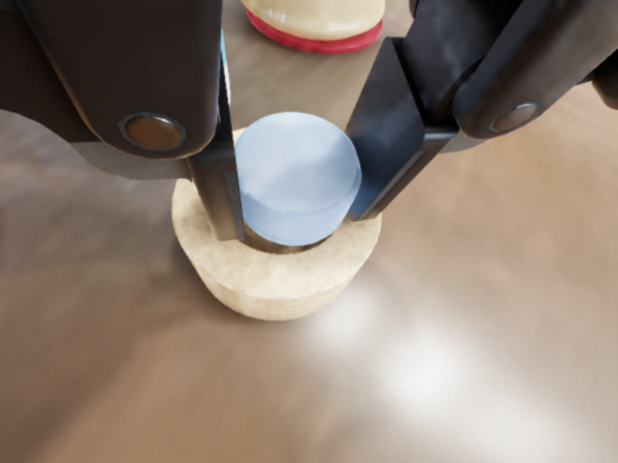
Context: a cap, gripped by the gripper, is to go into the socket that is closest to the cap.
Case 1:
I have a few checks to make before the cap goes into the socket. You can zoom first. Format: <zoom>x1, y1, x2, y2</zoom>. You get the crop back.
<zoom>130, 60, 390, 320</zoom>
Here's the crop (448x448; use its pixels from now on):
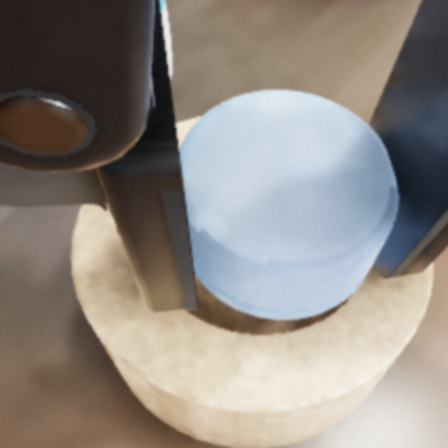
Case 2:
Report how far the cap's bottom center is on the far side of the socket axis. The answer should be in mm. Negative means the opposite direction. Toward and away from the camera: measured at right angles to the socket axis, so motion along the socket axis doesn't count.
-0.7
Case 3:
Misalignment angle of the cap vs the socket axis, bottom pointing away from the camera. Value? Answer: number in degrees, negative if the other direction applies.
5
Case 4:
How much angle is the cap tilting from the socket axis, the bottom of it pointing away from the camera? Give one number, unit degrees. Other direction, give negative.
5
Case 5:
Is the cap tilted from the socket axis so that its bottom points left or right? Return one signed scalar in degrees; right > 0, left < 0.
-1
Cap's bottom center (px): [280, 231]
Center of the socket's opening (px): [261, 234]
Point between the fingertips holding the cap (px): [281, 233]
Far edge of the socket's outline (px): [270, 153]
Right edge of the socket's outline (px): [369, 245]
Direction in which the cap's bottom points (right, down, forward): [-0.14, 0.39, 0.91]
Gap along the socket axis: 2.2 mm
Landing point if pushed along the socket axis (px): [279, 239]
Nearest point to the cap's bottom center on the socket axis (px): [261, 225]
